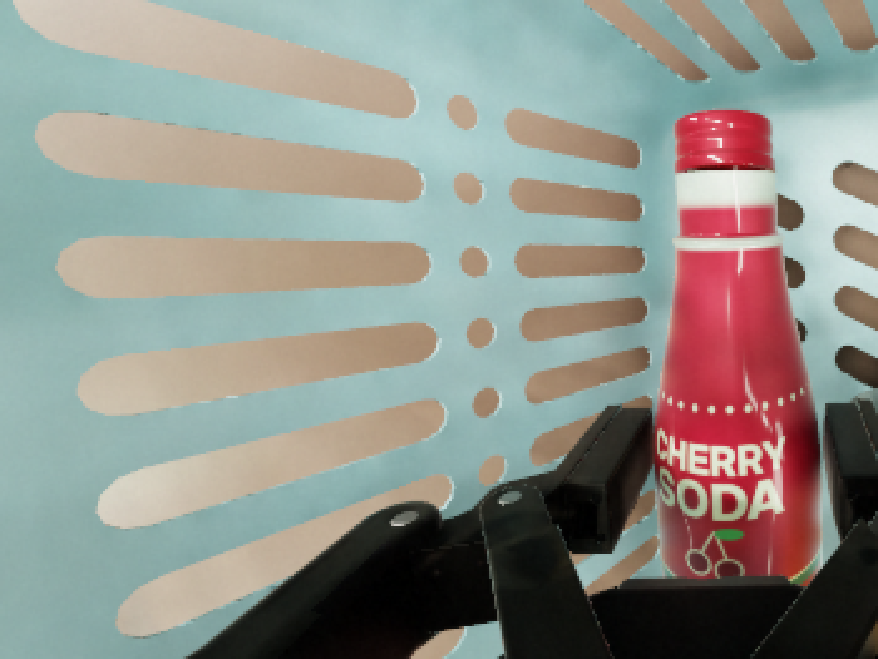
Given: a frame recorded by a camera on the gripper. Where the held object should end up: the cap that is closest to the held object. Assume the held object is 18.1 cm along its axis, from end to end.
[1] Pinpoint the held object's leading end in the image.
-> (726, 174)

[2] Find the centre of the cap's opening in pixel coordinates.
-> (725, 175)

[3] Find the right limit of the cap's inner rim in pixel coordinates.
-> (771, 173)

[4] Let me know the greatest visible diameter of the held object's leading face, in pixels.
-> 100 px

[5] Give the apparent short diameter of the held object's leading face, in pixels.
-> 7 px

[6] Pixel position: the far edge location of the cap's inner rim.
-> (726, 182)

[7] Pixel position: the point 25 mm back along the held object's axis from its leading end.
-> (730, 260)

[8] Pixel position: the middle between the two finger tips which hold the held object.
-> (740, 420)

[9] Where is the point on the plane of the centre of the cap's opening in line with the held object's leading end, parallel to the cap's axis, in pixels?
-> (725, 163)

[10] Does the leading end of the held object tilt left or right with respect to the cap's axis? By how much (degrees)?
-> Right, 1 degree

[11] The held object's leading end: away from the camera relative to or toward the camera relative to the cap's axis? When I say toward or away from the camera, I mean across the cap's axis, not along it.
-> Toward

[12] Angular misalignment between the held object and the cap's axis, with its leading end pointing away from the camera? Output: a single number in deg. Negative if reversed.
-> -7

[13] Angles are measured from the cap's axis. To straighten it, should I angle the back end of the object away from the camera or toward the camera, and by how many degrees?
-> Toward the camera, 7 degrees

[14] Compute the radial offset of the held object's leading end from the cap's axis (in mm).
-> 18 mm
